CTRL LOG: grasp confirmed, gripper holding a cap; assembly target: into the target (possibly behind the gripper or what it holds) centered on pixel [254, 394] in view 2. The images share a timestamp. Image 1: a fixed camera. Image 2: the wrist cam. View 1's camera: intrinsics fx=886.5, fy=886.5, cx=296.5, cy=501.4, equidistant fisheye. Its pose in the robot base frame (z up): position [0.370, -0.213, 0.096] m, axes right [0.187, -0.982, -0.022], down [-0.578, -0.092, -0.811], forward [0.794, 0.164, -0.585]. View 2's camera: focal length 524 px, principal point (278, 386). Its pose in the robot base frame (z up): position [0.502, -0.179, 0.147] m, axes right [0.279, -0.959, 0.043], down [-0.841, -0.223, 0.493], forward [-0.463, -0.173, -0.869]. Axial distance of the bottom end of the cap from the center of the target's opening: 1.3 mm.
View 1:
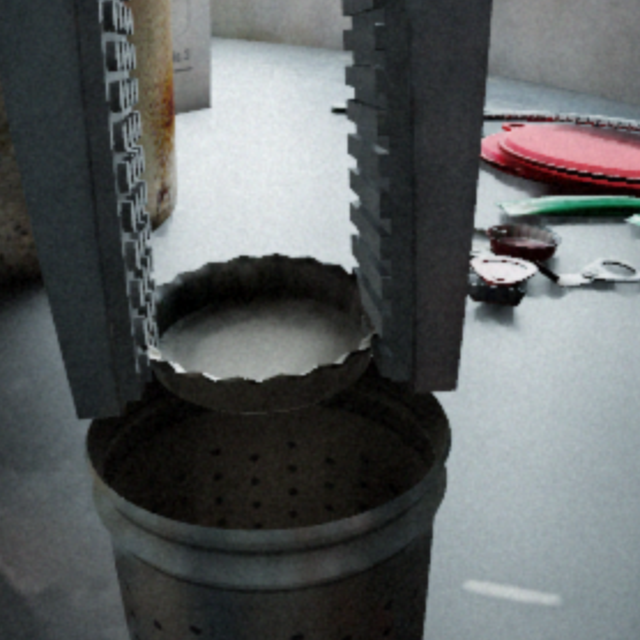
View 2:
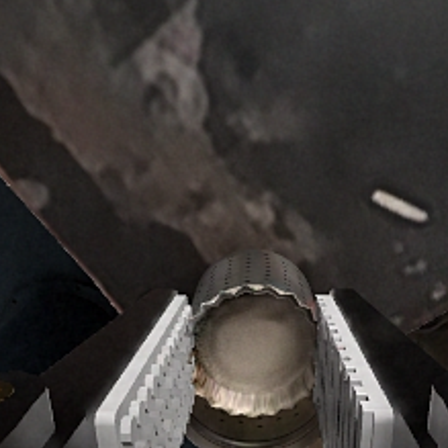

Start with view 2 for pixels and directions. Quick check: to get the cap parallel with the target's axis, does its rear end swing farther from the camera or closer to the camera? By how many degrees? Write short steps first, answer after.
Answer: If it were straight, the cap would be seen about 25° from end-on
It's seen about 30° from end-on
Its rear end leans 30 - 25 = 5° farther from the camera, so its leading end points closer to the camera
So: 5 degrees closer
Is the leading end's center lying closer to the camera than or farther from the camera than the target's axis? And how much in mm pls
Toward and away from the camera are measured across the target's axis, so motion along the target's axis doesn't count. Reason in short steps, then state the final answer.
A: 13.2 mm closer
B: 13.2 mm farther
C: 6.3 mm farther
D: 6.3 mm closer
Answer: View 2: leading end at (254, 341), target at (254, 394)
View 1: leading end at (261, 355), target at (267, 422)
Let g be the gap along the axis, d the offset away from view 2's camera, and s the offset to the right in view 2
s ≈ 0.1 mm
In view 2 it looks -10.7 mm out along the axis: 0.51 g + 0.86 d = -10.7
In view 1 it looks 7.8 mm out along the axis: 0.86 g - 0.51 d + 0.01 s = 7.8
Solving: g = 1.3 mm, d = -13.2 mm
So: A
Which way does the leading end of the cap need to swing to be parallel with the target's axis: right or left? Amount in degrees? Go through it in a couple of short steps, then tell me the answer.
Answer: Leading end at (254, 341)
10 mm back along its center line: (253, 368)
If it were straight, that would be at (254, 364)
The difference has a component of 0.7 px left
At about 5.41 px/mm, that's 0.7 / 5.41 = 0.1 mm
Its rear end leans asin(0.1 / 10) = 1° that way, so its leading end points right
So: 1 degree left
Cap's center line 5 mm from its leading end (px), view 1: (259, 317)
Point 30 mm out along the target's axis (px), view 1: (254, 133)
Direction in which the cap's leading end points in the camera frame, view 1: [0.03, 0.75, 0.66]
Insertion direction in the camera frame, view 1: [0.02, 0.81, 0.59]
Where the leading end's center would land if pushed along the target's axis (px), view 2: (254, 338)
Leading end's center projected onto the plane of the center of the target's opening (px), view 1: (262, 365)
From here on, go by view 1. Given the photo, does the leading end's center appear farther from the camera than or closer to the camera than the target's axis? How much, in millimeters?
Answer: 13.1 mm farther
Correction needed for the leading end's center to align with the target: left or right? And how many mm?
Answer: 0.3 mm right
